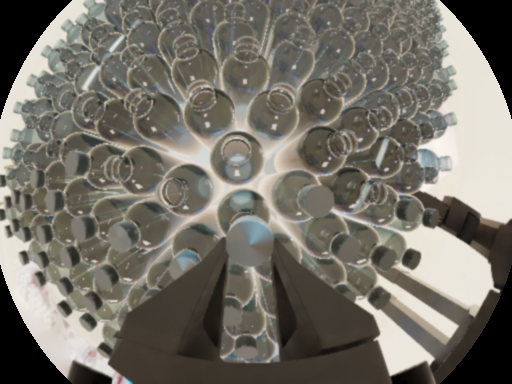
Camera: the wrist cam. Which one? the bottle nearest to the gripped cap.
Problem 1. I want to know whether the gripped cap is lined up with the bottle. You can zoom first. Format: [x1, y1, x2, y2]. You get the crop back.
[190, 180, 290, 280]
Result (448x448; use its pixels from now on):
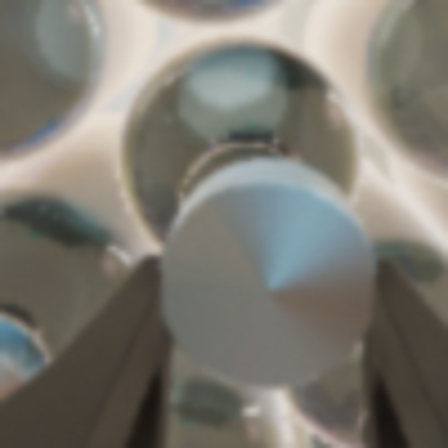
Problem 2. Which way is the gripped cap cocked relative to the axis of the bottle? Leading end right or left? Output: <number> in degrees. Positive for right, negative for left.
+3
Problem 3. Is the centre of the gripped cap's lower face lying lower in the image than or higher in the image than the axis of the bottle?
Higher
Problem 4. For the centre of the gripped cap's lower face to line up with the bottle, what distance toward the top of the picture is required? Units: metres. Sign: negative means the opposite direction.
-0.003
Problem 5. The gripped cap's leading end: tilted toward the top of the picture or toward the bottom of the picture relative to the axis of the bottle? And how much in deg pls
1° down
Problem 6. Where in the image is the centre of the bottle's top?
[246, 219]
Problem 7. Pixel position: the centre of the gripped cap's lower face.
[267, 253]
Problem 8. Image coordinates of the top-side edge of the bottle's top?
[246, 153]
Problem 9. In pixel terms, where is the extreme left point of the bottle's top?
[179, 219]
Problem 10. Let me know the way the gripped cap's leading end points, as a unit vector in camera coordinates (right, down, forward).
[-0.03, -0.04, 1.00]
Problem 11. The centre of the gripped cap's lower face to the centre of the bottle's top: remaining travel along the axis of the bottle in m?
Hard to tell when looking along the axis: probably 0.021 to 0.037 m. A side view would help.
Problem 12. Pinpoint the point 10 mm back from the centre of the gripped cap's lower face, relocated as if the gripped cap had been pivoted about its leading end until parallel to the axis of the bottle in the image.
[272, 275]
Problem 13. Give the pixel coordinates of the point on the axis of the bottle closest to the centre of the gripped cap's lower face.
[253, 275]
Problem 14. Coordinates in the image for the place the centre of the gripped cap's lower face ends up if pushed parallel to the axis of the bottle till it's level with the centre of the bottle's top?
[258, 201]
